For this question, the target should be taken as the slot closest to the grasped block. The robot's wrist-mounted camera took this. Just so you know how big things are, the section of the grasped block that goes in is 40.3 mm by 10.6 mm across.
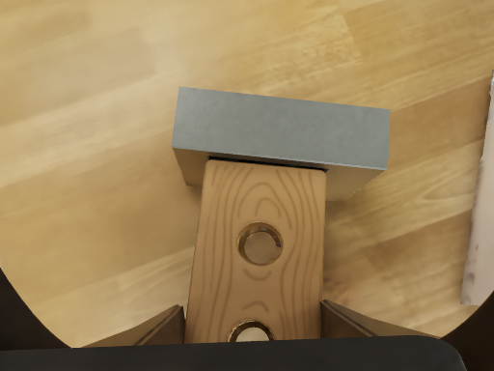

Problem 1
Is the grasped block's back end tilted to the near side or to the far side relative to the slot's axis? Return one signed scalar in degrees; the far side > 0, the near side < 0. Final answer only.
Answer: -7
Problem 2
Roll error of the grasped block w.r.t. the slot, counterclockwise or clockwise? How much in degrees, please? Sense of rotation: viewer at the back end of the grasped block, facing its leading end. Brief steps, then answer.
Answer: Across its leading end, its midline runs from x=207, y=162 to x=323, y=171
Matched to the slot, that would run from x=207, y=160 to x=323, y=172
So it's rolled about 4° counterclockwise
So: 4 degrees counterclockwise
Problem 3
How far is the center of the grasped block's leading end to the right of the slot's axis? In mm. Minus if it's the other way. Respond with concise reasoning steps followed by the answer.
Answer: Leading end at x=265, y=166, slot at x=267, y=166
Gap along the axis ≈ 0.9 mm
Pushed straight in, it lands at x=265, y=164
Its miss has a component of 1.7 px left
Scale that way ≈ 2.92 px/mm
Offset = 1.7 / 2.92 = 0.6 mm
So: -0.6
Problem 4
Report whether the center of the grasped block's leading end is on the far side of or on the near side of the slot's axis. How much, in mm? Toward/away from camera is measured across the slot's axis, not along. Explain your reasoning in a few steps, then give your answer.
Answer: Leading end at x=265, y=166, slot at x=267, y=166
Gap along the axis ≈ 0.9 mm
Pushed straight in, it lands at x=265, y=164
Its miss has a component of 1.6 px to the near side
Scale that way ≈ 0.72 px/mm
Offset = 1.6 / 0.72 = 2.2 mm
So: 2.2 mm to the near side
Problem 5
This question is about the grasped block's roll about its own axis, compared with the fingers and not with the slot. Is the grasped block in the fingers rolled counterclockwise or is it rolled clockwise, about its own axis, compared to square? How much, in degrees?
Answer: 0 degrees
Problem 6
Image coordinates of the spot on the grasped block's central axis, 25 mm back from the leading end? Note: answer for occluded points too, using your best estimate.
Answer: x=259, y=238
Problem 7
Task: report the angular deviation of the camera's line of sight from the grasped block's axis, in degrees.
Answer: 69
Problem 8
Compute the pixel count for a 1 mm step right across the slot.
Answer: 2.9
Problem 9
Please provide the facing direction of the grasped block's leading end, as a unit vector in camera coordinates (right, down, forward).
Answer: [0.09, -0.94, 0.33]
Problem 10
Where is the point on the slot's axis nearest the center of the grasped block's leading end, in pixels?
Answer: x=267, y=168
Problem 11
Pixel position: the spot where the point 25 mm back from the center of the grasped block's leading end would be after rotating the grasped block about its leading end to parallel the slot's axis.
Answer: x=258, y=240
